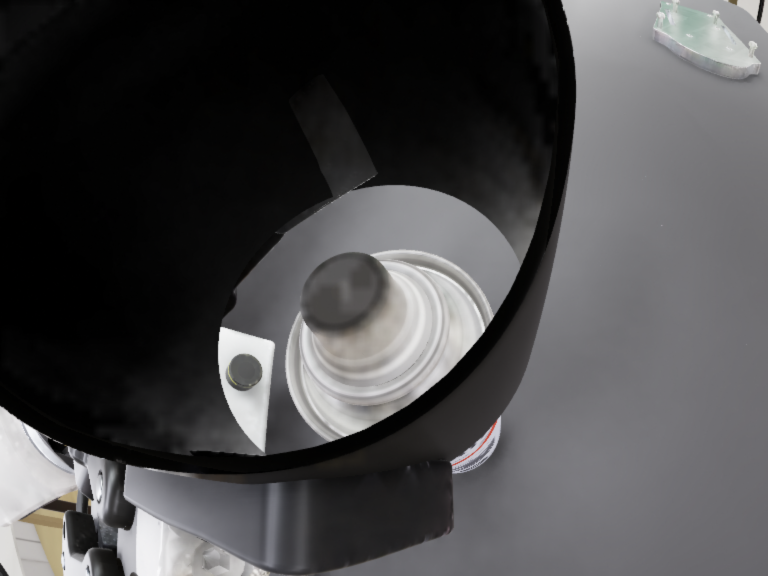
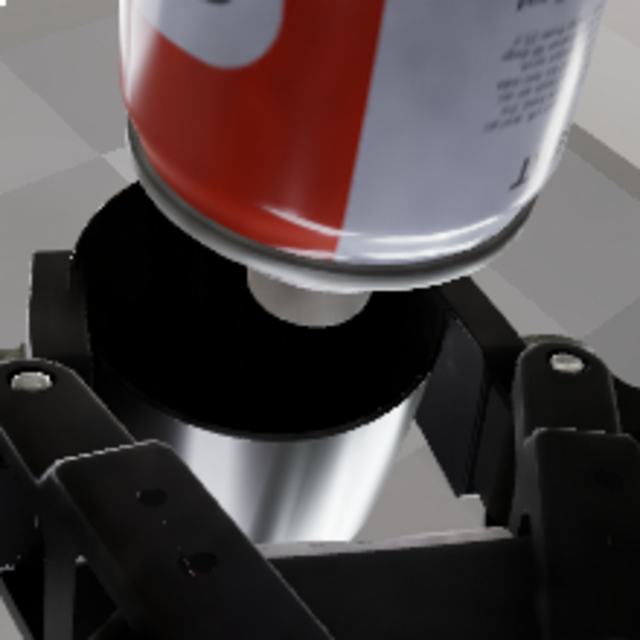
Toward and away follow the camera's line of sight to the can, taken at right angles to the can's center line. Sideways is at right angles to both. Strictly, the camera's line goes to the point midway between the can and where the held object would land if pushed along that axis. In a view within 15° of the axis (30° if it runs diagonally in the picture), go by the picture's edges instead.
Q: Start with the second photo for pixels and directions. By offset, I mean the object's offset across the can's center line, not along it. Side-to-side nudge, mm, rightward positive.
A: 6.5 mm
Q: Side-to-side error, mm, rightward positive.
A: -6.5 mm
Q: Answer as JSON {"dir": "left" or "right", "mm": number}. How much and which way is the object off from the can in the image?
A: {"dir": "left", "mm": 6.5}
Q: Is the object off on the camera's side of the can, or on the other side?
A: the other side
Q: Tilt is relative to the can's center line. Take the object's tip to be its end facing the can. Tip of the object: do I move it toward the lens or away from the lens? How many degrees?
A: Away from the lens, 1.8°
